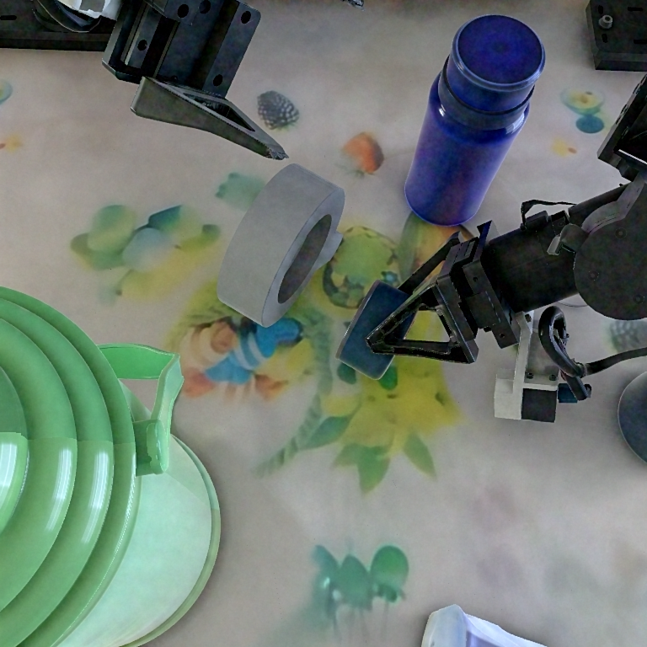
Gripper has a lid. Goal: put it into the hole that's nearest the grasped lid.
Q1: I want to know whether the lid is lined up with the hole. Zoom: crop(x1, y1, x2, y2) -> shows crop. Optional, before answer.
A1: crop(250, 190, 480, 420)
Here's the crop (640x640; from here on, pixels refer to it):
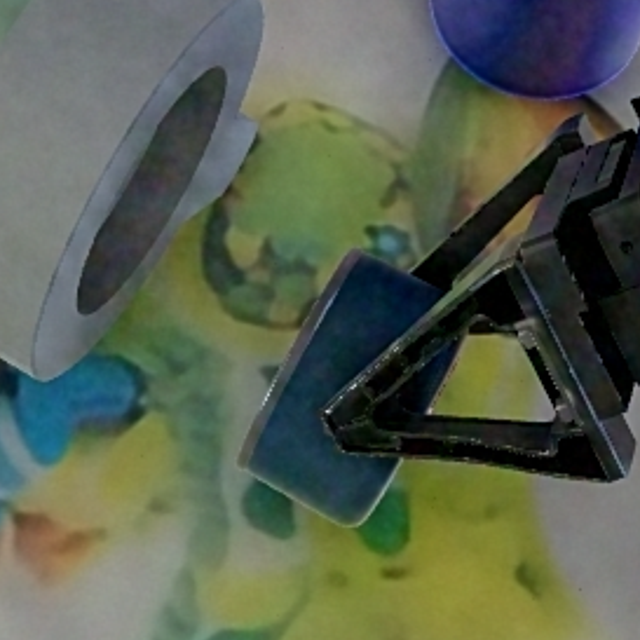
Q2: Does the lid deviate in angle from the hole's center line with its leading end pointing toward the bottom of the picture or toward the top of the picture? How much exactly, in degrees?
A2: 2 degrees down
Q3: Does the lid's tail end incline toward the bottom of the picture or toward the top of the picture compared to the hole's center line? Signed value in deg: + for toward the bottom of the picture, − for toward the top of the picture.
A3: -2
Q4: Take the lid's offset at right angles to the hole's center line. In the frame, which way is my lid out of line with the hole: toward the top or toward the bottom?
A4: bottom
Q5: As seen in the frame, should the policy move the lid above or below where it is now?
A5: Above
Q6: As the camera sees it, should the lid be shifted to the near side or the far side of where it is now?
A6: the near side
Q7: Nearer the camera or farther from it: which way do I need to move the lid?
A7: Nearer the camera.
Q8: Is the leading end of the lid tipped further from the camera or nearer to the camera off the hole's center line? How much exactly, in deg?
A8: 3 degrees nearer
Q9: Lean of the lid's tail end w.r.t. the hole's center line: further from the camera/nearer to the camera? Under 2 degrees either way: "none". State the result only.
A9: Further
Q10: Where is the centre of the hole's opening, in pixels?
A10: (152, 192)
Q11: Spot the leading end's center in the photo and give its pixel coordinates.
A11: (293, 355)
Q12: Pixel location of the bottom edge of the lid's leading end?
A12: (233, 465)
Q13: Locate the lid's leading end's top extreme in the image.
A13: (354, 244)
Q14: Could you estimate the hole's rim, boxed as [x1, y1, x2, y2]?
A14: [76, 66, 226, 314]
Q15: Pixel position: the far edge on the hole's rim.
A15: (175, 208)
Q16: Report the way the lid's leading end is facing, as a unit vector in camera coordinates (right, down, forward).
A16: [-0.87, -0.48, 0.09]
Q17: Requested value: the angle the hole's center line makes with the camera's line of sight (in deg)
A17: 78
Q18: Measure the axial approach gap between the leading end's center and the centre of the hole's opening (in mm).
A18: 50.5
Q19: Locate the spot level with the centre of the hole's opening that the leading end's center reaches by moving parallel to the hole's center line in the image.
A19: (140, 266)
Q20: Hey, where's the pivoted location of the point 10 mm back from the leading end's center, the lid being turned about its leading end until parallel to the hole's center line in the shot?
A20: (324, 373)
